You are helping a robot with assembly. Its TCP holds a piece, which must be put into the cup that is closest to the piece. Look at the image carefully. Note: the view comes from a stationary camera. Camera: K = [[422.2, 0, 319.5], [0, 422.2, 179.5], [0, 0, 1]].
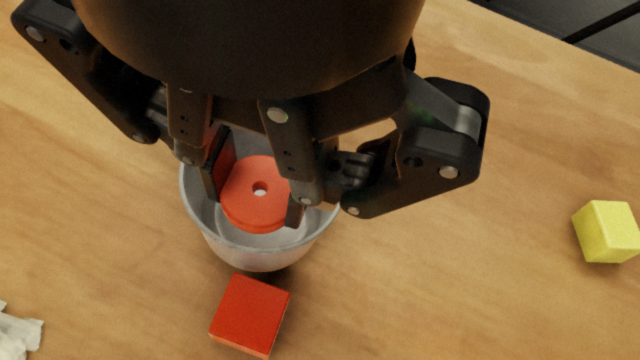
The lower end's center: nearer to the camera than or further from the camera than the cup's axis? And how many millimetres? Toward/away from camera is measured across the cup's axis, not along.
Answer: nearer, 17 mm

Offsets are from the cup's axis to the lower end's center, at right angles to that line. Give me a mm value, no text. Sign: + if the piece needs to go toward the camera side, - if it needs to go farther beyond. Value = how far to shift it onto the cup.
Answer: -17

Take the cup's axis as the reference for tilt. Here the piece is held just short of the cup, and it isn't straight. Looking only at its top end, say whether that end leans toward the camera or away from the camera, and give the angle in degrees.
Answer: Toward the camera, 3°

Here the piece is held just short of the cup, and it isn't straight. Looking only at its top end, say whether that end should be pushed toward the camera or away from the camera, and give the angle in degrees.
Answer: Away from the camera, 3°

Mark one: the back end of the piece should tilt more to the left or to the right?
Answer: right

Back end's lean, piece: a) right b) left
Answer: b

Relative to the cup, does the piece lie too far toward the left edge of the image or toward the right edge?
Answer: It lies too far toward the left edge.

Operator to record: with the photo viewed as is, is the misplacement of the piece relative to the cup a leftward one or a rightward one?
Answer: Leftward

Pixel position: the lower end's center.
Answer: (260, 197)

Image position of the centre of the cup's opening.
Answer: (264, 173)

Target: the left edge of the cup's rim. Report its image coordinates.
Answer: (184, 167)

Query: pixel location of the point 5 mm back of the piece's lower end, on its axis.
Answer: (260, 193)

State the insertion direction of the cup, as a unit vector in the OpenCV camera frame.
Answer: [-0.15, 0.47, 0.87]

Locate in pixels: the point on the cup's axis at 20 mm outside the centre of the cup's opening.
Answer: (266, 152)

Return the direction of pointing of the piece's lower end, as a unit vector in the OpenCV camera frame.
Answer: [-0.11, 0.42, 0.90]

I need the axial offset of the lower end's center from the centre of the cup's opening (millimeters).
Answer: 6 mm

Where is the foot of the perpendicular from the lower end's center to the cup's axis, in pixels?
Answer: (265, 167)
